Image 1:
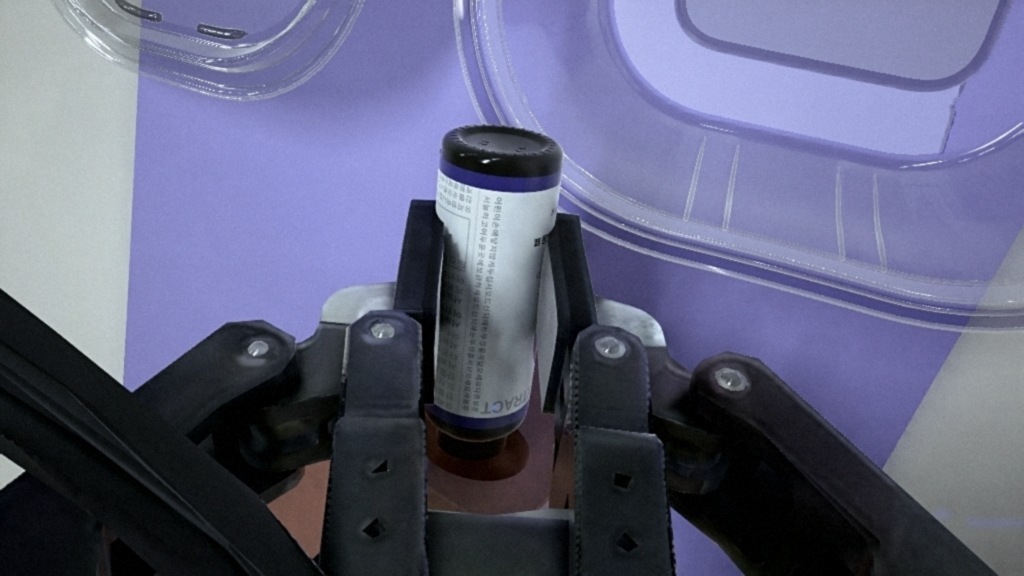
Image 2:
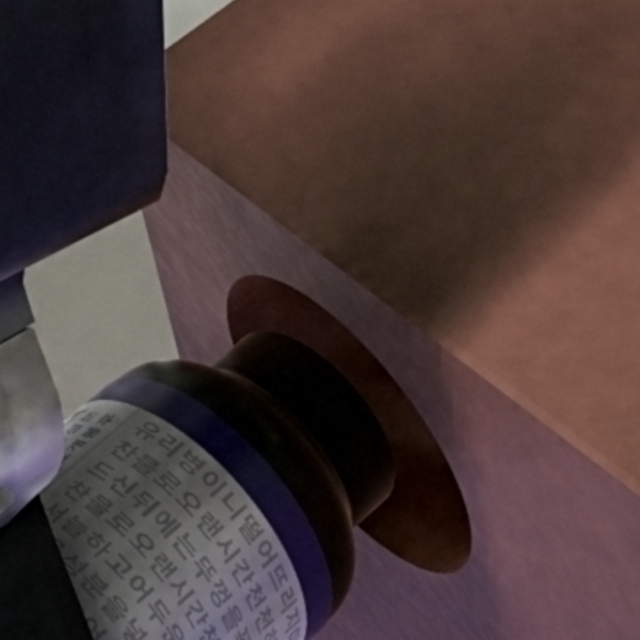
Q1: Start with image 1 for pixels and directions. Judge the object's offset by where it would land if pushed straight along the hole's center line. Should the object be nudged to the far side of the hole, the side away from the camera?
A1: Yes

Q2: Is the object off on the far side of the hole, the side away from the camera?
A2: No

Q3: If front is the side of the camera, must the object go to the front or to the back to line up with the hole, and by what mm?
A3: To the back, 2.5 mm.

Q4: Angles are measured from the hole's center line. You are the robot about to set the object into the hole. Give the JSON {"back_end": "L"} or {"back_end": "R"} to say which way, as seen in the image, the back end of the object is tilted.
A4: {"back_end": "L"}

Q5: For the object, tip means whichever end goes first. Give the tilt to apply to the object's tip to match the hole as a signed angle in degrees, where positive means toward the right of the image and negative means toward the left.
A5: -8°

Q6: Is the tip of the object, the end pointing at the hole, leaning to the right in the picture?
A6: Yes
